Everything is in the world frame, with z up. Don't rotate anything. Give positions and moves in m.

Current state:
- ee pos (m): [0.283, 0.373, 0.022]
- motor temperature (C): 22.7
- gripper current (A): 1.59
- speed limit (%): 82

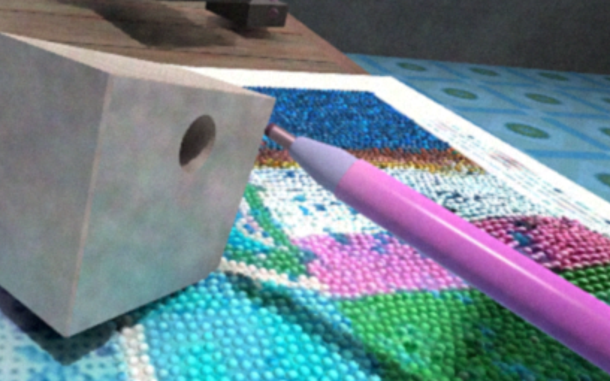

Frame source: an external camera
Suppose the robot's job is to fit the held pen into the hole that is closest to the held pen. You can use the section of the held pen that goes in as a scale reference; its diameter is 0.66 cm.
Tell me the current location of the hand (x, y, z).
[0.283, 0.373, 0.022]
